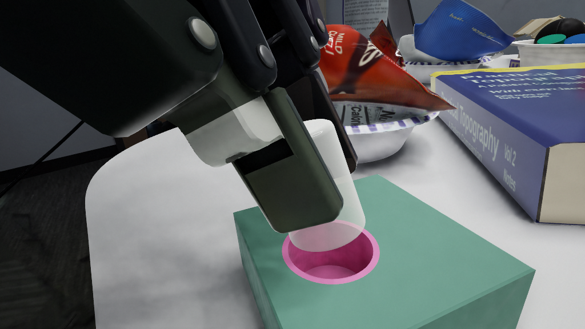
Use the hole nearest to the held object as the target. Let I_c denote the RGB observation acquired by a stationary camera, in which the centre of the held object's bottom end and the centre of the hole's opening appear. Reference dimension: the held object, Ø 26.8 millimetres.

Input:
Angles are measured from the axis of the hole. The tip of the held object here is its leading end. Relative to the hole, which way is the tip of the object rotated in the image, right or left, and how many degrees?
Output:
Right, 13 degrees

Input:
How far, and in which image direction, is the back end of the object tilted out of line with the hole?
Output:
13° to the left

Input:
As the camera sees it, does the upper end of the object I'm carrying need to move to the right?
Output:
Yes

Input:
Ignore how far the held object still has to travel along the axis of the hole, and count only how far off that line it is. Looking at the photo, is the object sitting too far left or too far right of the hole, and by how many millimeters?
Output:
Too far left, 0.8 mm

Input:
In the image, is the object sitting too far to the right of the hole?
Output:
No

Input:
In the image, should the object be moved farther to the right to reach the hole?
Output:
Yes

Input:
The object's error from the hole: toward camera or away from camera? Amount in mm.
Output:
Away from camera, 4.3 mm.

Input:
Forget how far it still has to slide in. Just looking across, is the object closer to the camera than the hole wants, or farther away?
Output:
farther away

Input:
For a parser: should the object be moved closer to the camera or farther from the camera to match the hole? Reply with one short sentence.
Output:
It should be moved closer to the camera.

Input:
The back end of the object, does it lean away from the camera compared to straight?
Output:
Yes
